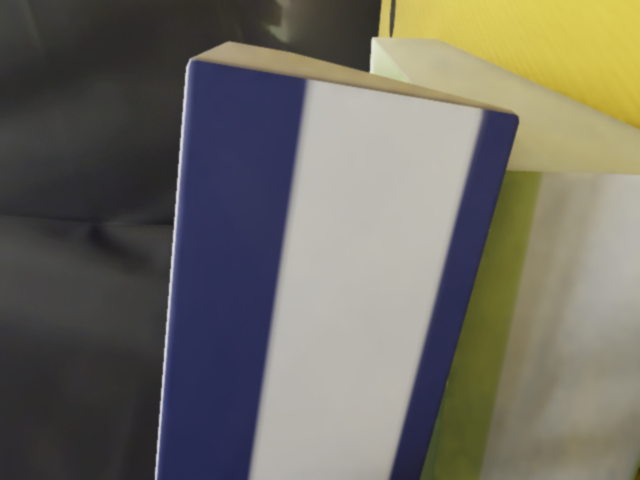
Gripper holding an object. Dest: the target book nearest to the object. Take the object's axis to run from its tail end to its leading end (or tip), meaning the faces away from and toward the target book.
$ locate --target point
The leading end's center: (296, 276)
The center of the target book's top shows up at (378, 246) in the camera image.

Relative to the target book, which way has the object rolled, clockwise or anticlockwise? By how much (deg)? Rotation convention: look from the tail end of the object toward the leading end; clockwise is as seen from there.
anticlockwise, 5 deg

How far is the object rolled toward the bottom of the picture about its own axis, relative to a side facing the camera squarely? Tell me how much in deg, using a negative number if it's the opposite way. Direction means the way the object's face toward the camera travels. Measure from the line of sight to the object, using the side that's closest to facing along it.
24

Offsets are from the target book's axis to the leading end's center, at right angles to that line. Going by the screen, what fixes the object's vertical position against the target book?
Bring it higher

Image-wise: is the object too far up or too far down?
Too far down

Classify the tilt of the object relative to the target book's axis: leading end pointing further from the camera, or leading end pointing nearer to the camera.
further

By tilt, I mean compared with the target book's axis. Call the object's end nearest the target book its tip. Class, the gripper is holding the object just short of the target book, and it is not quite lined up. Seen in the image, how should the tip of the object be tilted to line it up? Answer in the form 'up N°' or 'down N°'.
up 4°

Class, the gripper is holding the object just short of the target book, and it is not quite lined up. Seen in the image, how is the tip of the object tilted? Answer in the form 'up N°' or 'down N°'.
down 4°

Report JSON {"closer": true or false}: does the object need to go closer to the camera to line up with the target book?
{"closer": false}

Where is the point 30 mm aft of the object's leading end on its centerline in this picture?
(216, 269)

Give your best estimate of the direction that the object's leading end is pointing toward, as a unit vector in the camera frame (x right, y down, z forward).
[0.98, 0.10, 0.20]

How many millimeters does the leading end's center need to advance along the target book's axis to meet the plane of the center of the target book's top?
34.1 mm

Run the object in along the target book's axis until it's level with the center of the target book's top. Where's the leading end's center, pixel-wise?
(386, 279)

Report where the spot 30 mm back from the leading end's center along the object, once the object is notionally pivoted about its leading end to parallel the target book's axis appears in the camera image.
(217, 273)
